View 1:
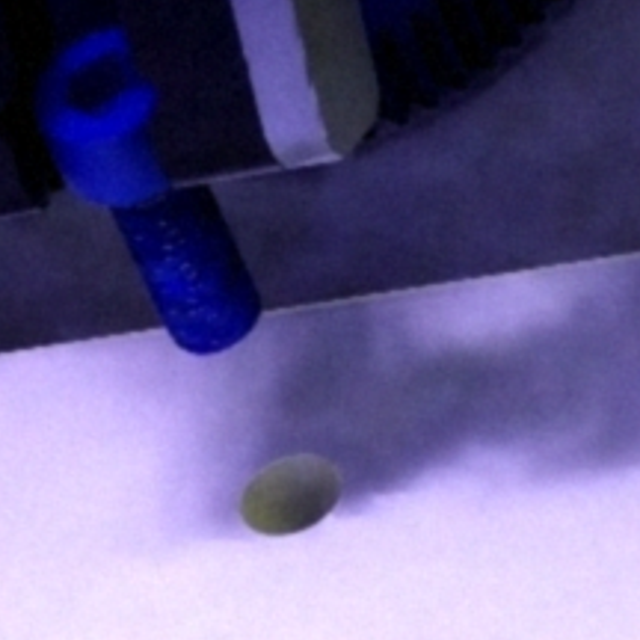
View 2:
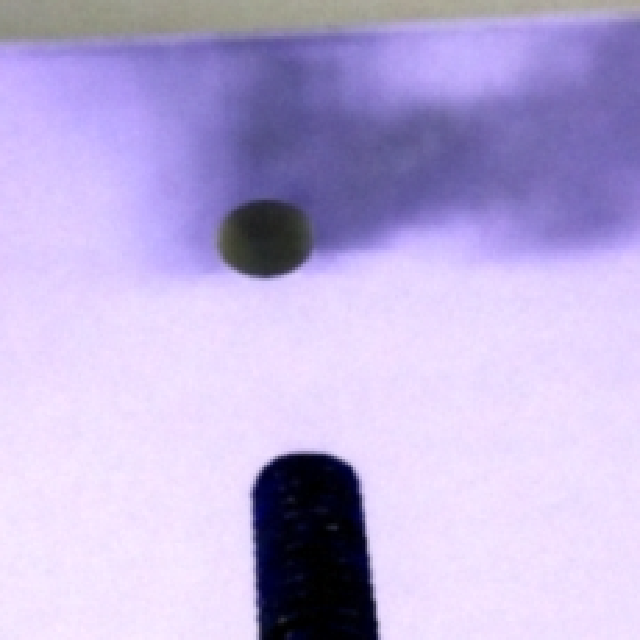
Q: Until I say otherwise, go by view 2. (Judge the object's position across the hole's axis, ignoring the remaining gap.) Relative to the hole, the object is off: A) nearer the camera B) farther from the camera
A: B

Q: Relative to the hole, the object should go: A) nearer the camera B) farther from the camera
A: A

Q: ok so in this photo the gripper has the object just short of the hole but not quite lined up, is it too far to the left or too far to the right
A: too far to the right

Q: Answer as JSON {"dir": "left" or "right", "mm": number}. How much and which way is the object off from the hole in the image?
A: {"dir": "right", "mm": 1.7}

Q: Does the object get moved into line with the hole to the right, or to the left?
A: left
